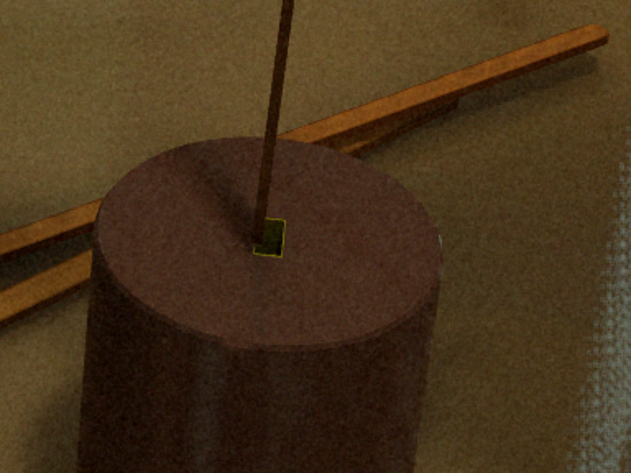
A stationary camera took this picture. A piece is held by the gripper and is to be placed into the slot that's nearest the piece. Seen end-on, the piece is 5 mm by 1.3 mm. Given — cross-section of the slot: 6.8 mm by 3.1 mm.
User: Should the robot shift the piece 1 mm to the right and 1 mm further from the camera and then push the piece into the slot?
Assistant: Not yet. Tilt the piece's tail end 2° nearer to the camera, pivoting on its bottom. Then make that move, and push it straight in.
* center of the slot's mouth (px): (269, 236)
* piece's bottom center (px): (257, 240)
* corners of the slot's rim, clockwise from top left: (258, 218), (284, 221), (281, 256), (254, 253)
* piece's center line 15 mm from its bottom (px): (271, 132)
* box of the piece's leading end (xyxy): [249, 228, 264, 252]
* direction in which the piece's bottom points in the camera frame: [-0.10, 0.84, 0.53]
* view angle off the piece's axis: 55°
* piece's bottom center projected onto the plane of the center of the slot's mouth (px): (256, 242)
